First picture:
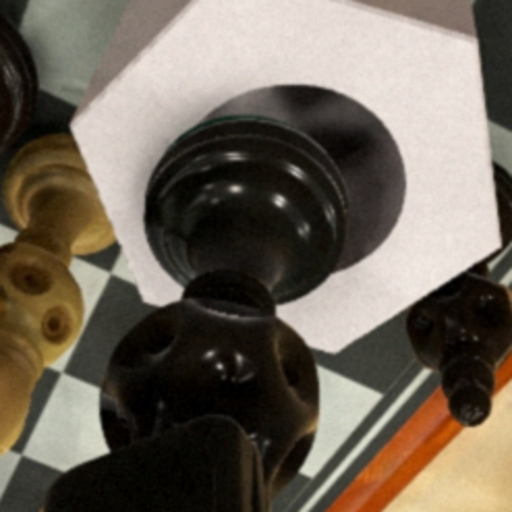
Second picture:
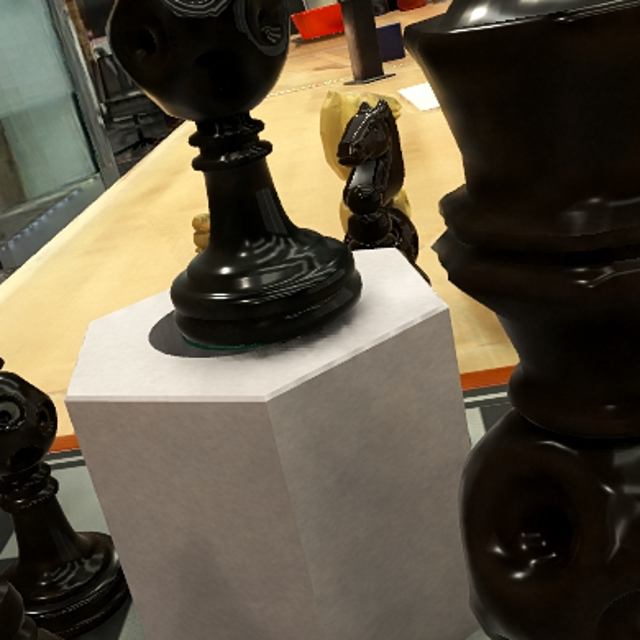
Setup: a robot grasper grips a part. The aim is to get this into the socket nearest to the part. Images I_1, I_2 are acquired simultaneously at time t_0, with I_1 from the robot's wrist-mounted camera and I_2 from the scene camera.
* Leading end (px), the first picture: (246, 204)
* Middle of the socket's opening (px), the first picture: (288, 188)
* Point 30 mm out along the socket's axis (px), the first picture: (272, 309)
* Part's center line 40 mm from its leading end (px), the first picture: (216, 375)
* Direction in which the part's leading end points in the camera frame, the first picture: [0.12, -0.67, 0.74]
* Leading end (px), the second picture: (270, 310)
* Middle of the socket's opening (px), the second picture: (247, 313)
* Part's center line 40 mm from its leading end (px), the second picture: (209, 65)
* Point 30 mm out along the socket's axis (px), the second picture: (205, 142)
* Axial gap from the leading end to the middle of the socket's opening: 1.5 mm
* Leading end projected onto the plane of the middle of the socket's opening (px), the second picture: (272, 319)
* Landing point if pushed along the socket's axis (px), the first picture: (247, 199)
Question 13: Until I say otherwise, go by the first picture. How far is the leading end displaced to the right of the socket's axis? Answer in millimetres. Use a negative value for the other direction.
-6.1
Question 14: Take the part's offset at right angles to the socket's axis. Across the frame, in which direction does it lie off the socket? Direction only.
left
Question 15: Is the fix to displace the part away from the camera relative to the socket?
No
